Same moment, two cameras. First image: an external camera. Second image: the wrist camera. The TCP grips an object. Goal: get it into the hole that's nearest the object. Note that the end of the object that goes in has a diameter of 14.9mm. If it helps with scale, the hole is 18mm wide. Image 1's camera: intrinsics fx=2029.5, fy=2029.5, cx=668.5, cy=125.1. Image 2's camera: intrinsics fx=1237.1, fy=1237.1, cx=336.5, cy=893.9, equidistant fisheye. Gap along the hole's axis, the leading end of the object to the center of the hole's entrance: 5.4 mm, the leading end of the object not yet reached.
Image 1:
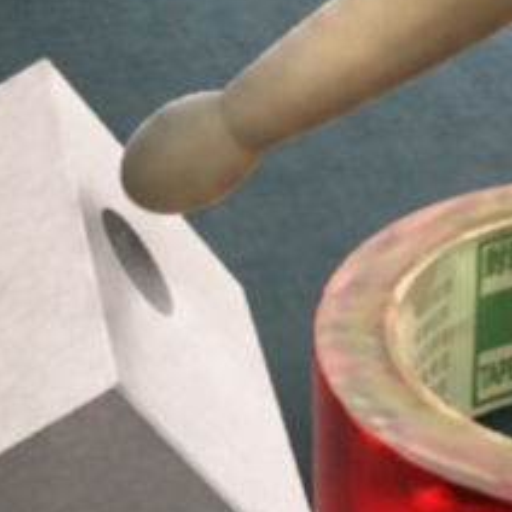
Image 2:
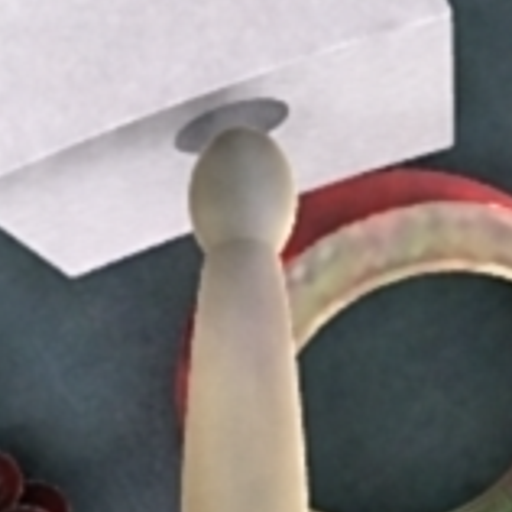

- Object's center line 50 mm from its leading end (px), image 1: (408, 15)
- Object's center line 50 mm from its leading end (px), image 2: (243, 451)
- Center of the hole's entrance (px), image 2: (231, 126)
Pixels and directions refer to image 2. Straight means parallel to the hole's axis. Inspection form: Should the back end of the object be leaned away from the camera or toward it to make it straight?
The back end should be leaned 13° away from the camera.
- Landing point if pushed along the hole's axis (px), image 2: (231, 100)
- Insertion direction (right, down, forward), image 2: [-0.31, -0.93, -0.22]
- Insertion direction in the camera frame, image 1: [-0.86, 0.51, -0.02]
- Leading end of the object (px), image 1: (131, 192)
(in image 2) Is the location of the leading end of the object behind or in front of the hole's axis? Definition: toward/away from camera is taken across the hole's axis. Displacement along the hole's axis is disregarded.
In front
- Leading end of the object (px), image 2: (242, 131)
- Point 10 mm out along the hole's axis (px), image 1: (199, 226)
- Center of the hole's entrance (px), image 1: (138, 262)
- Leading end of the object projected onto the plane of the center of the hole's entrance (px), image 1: (97, 211)
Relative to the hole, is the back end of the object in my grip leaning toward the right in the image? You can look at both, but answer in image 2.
No
